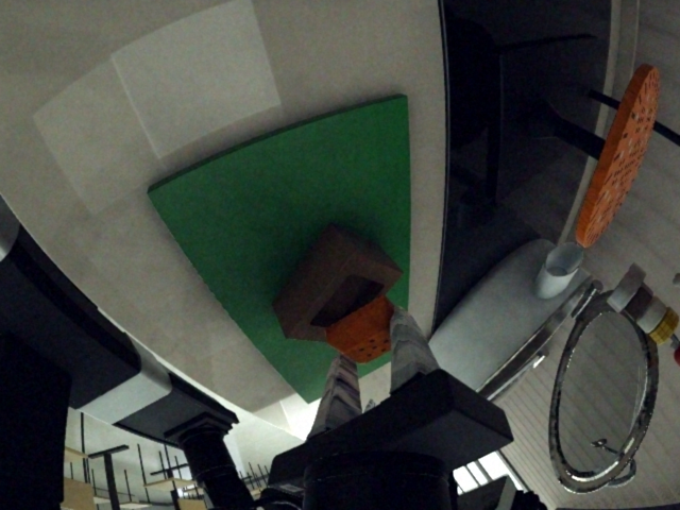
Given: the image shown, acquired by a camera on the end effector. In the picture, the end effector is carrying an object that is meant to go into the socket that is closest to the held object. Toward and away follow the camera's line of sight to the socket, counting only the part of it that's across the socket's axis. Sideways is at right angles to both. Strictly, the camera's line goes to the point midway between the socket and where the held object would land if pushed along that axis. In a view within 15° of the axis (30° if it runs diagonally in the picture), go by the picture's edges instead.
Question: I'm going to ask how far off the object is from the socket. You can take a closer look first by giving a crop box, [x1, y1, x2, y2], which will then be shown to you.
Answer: [270, 210, 450, 390]
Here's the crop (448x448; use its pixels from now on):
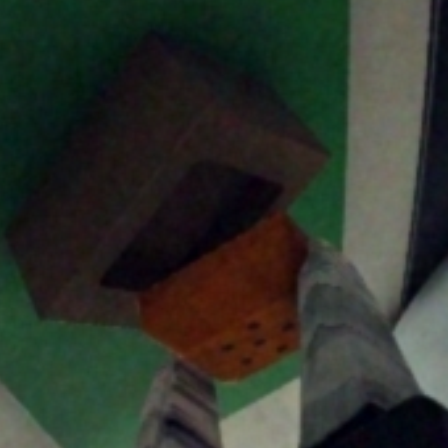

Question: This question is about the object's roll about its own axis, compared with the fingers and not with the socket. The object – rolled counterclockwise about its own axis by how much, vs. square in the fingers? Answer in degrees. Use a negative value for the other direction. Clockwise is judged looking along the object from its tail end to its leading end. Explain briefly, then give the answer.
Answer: Across its leading end, its midline runs from [171, 320] to [311, 240]
Square in the fingers, that would run from [185, 327] to [300, 231]
So it's rolled about 15° clockwise
Answer: -15

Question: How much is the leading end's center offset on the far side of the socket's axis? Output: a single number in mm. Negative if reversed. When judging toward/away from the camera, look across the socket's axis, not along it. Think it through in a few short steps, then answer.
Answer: Leading end at [240, 282], socket at [194, 235]
Gap along the axis ≈ 15.5 mm
Pushed straight in, it lands at [211, 240]
Its miss has a component of 13.4 px farther from the camera
Scale that way ≈ 2.05 px/mm
Offset = 13.4 / 2.05 = 6.5 mm
Answer: 6.5

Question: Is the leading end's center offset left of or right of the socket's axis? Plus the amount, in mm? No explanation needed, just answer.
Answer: 3.3 mm right

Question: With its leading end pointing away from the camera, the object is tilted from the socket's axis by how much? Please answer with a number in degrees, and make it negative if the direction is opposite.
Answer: 8

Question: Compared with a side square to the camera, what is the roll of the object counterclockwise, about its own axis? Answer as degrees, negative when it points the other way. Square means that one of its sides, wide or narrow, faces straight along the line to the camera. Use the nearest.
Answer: 19

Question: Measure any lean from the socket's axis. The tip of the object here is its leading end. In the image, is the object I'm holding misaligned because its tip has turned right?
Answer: Yes

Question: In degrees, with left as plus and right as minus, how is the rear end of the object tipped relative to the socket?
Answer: +13°

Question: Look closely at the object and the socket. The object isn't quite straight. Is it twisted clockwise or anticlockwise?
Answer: clockwise

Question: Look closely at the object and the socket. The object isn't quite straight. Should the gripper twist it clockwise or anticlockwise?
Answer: anticlockwise
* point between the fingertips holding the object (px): [256, 309]
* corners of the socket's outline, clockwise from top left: [198, 156], [288, 186], [190, 298], [94, 285]
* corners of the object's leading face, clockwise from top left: [133, 292], [281, 205], [338, 270], [205, 344]
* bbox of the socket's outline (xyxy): [94, 156, 288, 298]
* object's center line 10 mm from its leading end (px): [250, 313]
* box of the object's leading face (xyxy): [133, 205, 338, 344]
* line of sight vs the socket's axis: 57 degrees
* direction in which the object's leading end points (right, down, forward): [-0.19, -0.61, 0.77]
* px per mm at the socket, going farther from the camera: 2.1
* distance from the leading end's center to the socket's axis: 7.3 mm
